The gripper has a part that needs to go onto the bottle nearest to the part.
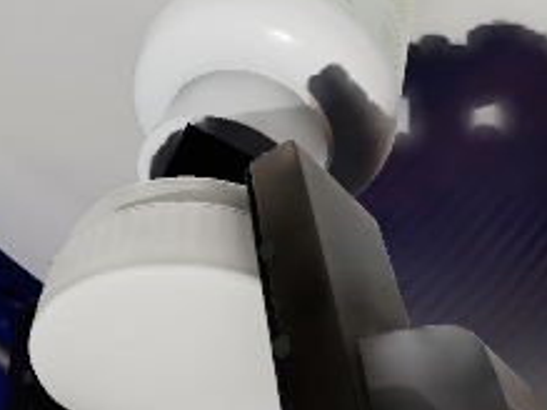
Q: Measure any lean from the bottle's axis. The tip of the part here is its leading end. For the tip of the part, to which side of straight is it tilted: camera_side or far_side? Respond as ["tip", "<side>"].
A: ["tip", "far_side"]
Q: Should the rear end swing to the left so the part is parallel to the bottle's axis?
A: yes
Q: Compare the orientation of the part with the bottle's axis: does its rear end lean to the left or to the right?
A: right
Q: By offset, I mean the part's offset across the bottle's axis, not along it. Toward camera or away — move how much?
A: 7.4 mm away from the camera.
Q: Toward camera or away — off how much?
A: 7.4 mm toward the camera.
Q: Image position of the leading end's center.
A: [192, 279]
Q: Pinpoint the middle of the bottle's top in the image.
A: [221, 190]
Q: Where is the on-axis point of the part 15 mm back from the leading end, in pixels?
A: [186, 366]
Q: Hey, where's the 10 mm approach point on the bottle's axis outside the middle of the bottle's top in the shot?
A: [203, 230]
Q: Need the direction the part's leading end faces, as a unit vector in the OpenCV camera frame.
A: [0.03, -0.61, 0.79]
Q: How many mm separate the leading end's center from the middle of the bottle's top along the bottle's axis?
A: 25.2 mm
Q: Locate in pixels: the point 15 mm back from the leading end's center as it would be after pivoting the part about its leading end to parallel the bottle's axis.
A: [153, 365]
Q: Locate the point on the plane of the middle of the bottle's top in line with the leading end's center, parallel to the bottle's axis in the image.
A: [243, 166]
